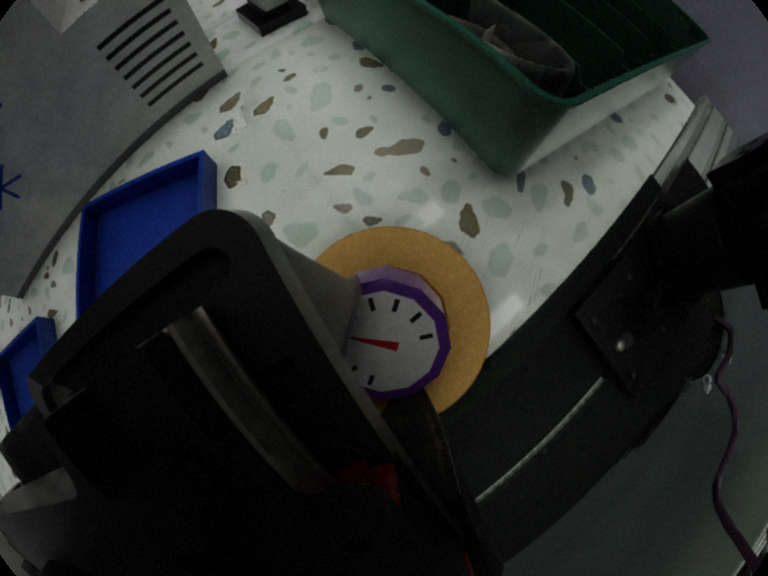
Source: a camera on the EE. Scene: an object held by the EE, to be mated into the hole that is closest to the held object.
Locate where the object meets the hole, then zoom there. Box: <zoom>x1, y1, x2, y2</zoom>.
<zoom>290, 210, 500, 420</zoom>
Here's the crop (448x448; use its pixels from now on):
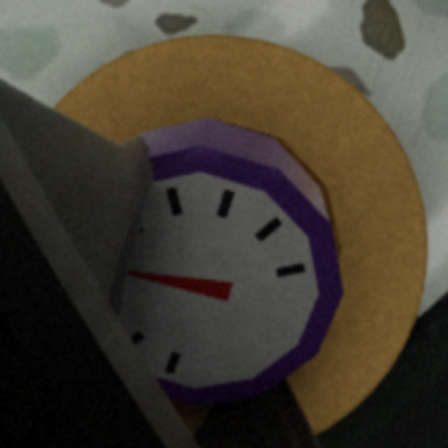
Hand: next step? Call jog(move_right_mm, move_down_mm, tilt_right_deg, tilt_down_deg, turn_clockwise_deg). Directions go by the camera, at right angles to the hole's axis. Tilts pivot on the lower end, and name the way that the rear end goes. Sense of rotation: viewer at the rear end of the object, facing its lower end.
jog(2.3, 0.1, 3, -25, 0)
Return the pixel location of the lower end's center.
x=204, y=241
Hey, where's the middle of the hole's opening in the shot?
x=215, y=244
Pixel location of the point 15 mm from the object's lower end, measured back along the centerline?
x=199, y=275
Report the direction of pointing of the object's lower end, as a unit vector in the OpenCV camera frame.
[0.06, -0.28, 0.96]
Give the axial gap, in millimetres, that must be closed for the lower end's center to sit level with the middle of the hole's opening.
Hard to tell when looking along the axis: about 2 to 17 mm. A look from the side would settle it.
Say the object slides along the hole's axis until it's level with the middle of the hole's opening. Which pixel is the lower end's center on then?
x=204, y=244
